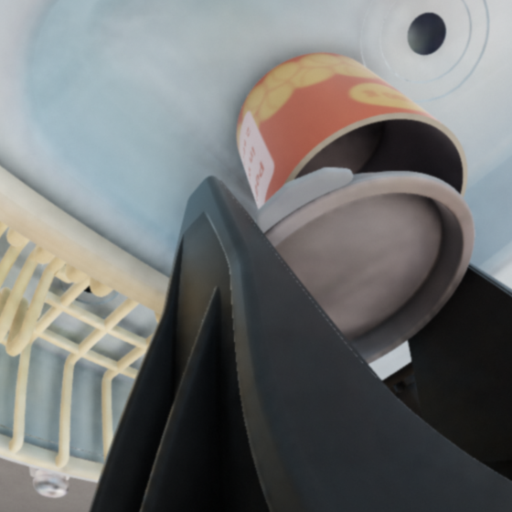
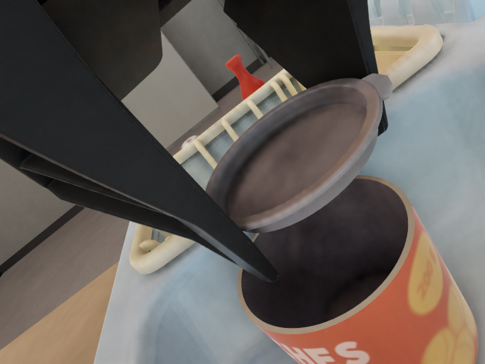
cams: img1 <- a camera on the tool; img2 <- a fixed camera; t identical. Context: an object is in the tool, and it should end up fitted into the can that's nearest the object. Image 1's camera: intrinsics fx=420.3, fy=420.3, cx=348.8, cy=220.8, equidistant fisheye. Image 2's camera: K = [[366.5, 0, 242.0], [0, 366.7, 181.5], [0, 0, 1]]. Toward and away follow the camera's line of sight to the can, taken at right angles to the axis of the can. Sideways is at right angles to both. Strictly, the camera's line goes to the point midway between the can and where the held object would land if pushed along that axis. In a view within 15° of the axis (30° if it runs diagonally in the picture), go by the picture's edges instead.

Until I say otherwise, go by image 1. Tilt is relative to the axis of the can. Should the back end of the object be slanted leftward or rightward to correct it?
It should be slanted leftward.

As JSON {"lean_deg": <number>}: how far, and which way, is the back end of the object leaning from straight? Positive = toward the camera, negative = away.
{"lean_deg": -2}

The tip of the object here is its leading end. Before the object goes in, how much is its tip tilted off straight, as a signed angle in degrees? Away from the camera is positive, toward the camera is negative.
-2°

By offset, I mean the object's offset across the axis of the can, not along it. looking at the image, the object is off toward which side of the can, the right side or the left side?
the left side

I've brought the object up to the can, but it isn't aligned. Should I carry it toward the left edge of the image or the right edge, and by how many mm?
The right edge, 16.4 mm

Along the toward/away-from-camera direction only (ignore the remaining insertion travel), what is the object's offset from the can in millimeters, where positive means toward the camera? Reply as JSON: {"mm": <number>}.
{"mm": 8.5}

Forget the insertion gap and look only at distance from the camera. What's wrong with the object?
Too close to the camera.
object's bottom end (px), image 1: (341, 276)
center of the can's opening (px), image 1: (376, 212)
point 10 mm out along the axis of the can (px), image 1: (391, 234)
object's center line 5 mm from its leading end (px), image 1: (350, 291)
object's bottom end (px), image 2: (294, 163)
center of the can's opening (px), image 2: (315, 243)
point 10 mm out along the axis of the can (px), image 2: (299, 223)
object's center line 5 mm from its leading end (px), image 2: (286, 153)
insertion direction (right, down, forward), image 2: [0.59, 0.71, 0.39]
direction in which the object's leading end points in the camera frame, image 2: [0.61, 0.67, 0.44]
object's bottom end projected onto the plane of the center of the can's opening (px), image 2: (324, 204)
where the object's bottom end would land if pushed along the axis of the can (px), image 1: (314, 225)

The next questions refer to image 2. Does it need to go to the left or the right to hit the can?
left

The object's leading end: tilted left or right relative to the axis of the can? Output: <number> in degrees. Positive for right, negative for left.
+2

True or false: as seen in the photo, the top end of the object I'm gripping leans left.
True

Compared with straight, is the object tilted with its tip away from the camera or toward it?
It's tilted with its tip away from the camera.
